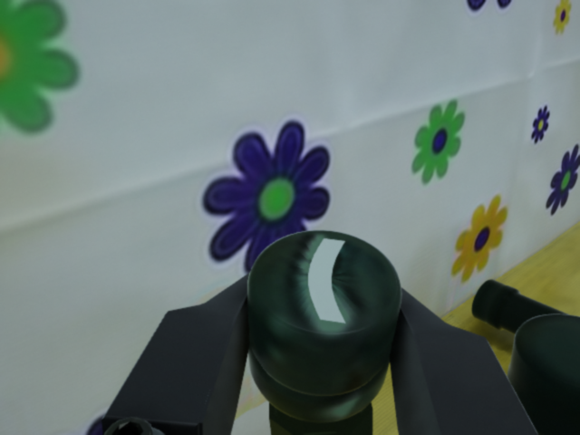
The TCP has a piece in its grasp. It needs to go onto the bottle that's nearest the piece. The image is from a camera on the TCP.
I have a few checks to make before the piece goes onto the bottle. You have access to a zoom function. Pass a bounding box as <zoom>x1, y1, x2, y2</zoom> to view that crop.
<zoom>230, 165, 500, 435</zoom>
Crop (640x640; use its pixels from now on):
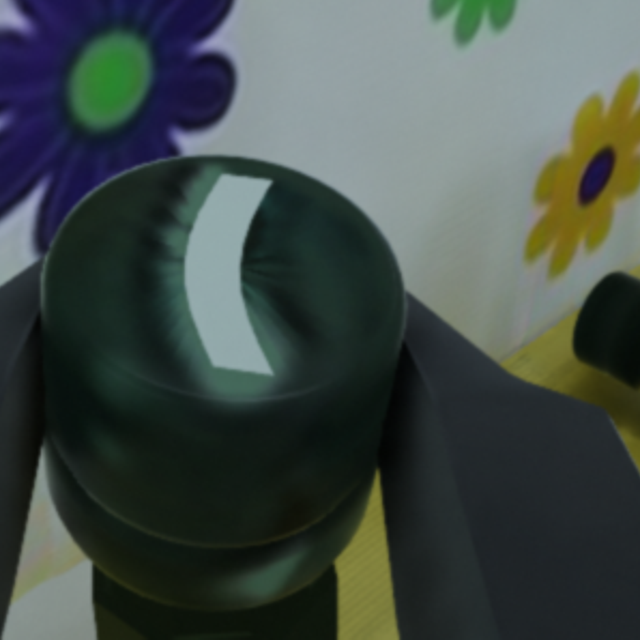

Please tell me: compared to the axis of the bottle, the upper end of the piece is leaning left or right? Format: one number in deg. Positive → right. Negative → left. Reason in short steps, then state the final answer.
Leading end at (205,466)
20 mm back along its center line: (218,332)
If it were straight, that would be at (195,298)
The difference has a component of 20.0 px right
At about 11.17 px/mm, that's 20.0 / 11.17 = 1.8 mm
Its upper end leans asin(1.8 / 20) = 5° that way, so its leading end points left
=> 5

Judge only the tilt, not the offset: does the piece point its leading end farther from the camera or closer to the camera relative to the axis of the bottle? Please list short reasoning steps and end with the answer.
If it were straight, the piece would be seen about 47° from end-on
It's seen about 35° from end-on
Its upper end leans 47 - 35 = 12° closer to the camera, so its leading end points farther from the camera
=> farther

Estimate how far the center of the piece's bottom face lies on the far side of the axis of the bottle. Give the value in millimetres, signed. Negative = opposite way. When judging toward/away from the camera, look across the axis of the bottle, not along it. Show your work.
Leading end at (205,466), bottle at (210,549)
Gap along the axis ≈ 11.5 mm
Pushed straight on, it lands at (211,551)
Its miss has a component of 2.5 px closer to the camera
Scale that way ≈ 7.48 px/mm
Offset = 2.5 / 7.48 = 0.3 mm
=> -0.3

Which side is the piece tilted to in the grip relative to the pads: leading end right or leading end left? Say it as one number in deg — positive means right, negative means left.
0

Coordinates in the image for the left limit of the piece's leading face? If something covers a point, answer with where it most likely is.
(48,466)

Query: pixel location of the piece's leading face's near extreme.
(211,618)

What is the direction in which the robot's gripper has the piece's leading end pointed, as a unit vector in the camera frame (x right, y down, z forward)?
[-0.02, 0.78, 0.63]

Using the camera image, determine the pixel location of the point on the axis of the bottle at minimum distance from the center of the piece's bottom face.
(204,464)
